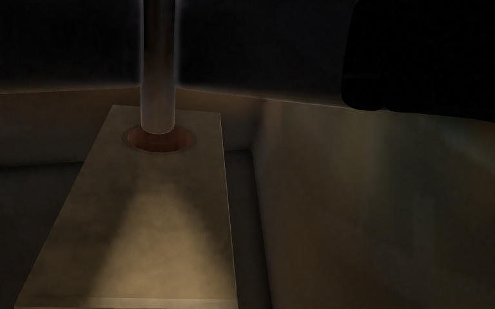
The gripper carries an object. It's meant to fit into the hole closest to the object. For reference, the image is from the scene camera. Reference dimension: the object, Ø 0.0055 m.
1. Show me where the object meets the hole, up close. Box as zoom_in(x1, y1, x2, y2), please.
zoom_in(60, 0, 280, 220)
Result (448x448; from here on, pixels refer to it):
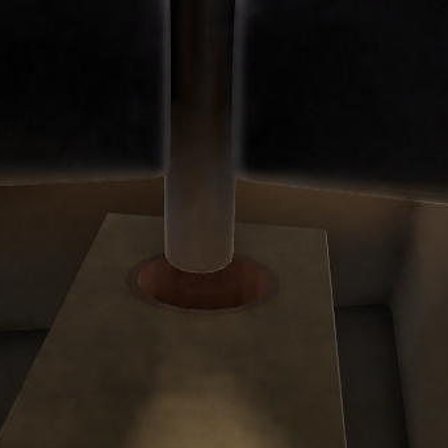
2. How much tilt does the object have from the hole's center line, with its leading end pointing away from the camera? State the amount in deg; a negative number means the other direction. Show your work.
If it were straight, the object would be seen about 65° from end-on
It's seen about 62° from end-on
Its rear end leans 65 - 62 = 3° nearer to the camera, so its leading end points further from the camera
So: 3
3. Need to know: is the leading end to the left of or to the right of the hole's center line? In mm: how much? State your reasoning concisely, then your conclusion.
Leading end at (199, 260), hole at (203, 280)
Gap along the axis ≈ 2.1 mm
Pushed straight in, it lands at (198, 282)
Its miss has a component of 4.9 px to the left
Scale that way ≈ 11.98 px/mm
Offset = 4.9 / 11.98 = 0.4 mm
So: Left, 0.4 mm
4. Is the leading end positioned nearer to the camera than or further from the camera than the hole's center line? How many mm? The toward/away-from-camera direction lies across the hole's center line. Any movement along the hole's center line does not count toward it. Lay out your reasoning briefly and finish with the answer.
Leading end at (199, 260), hole at (203, 280)
Gap along the axis ≈ 2.1 mm
Pushed straight in, it lands at (198, 282)
Its miss has a component of 3.0 px nearer to the camera
Scale that way ≈ 5.2 px/mm
Offset = 3.0 / 5.2 = 0.6 mm
So: Nearer, 0.6 mm
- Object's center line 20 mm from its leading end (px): (202, 15)
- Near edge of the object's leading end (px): (199, 276)
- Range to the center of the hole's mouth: 7.6 cm
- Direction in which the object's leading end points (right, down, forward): [-0.12, 0.86, 0.50]
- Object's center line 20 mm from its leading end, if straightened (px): (205, 13)
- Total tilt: 3°
